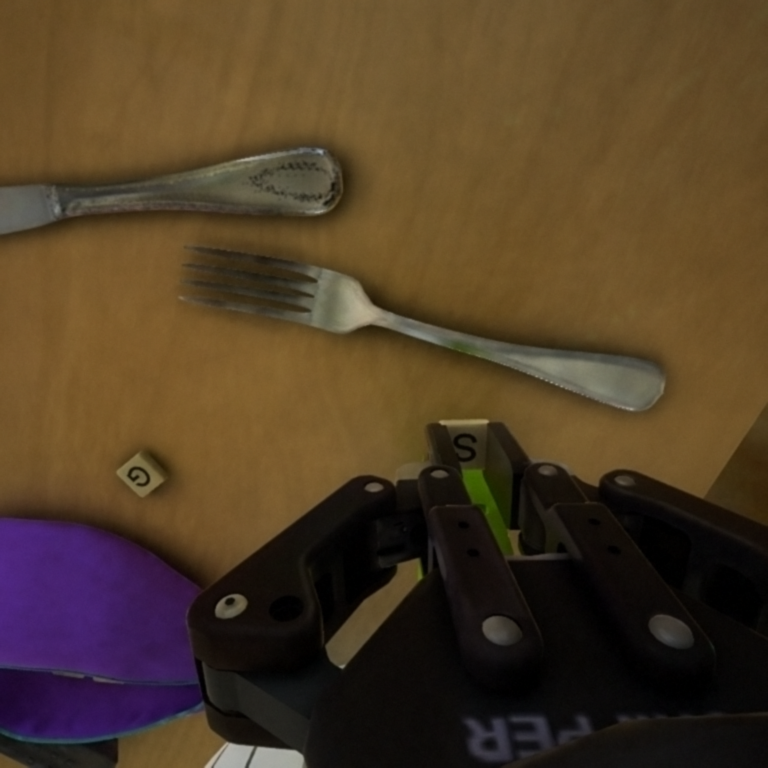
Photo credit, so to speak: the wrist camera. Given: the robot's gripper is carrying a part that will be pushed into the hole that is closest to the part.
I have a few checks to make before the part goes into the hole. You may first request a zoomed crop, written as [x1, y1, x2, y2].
[370, 400, 540, 570]
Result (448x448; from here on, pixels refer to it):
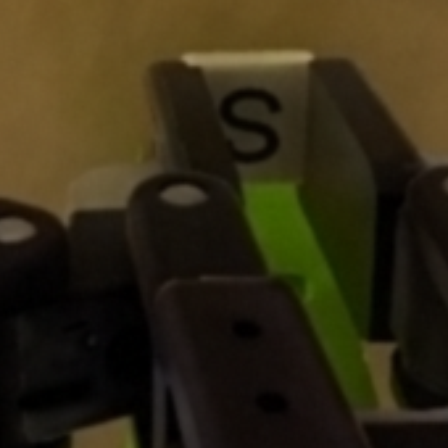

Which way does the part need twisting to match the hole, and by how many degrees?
Clockwise, 6.1°

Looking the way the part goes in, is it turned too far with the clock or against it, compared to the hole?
Against it
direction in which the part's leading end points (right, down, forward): [0.01, 0.95, 0.31]
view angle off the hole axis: 57.7°

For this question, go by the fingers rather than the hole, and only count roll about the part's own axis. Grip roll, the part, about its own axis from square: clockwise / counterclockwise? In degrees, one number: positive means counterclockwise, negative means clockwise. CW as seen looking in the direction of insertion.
0.9

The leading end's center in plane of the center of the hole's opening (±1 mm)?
no
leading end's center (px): (243, 179)
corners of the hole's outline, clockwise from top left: (174, 262), (308, 276), (314, 301), (175, 286)
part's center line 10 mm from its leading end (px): (247, 115)

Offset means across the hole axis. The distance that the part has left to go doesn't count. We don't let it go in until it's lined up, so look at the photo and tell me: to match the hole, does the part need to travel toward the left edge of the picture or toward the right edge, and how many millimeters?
Toward the right edge, 2.0 mm

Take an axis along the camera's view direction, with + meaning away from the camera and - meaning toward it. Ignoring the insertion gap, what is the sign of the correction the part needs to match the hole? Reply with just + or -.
+

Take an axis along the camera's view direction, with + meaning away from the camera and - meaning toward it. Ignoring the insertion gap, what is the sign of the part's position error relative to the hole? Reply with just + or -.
-
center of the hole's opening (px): (243, 281)
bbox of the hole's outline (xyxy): [174, 262, 314, 301]
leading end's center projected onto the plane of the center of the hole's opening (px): (226, 301)

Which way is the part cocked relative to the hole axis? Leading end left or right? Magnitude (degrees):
4.6° right

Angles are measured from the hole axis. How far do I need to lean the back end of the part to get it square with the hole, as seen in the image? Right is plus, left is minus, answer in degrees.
4.6°
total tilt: 4.7°
